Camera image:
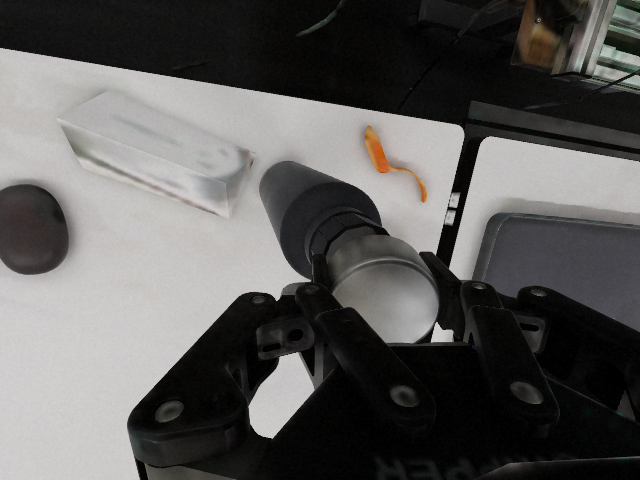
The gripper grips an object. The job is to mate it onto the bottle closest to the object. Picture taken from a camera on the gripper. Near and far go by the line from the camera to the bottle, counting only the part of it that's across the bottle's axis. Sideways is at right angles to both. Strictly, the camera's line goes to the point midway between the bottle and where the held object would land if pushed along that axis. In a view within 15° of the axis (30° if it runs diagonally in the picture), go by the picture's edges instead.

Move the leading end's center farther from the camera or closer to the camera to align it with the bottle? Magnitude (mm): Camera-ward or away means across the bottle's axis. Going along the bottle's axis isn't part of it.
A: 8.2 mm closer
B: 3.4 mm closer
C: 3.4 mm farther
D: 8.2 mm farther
B

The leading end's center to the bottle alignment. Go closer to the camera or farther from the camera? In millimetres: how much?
3.4 mm closer

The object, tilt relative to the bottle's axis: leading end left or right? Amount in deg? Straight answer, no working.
14° right

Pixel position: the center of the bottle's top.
[360, 262]

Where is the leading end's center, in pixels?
[374, 281]

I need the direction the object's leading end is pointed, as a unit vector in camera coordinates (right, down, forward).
[-0.01, -0.39, 0.92]

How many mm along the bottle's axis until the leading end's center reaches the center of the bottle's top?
16.8 mm

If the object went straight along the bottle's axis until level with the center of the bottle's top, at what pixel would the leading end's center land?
[361, 269]

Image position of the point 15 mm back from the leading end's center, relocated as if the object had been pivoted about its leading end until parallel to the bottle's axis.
[387, 295]

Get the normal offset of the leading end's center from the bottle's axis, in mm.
3.8
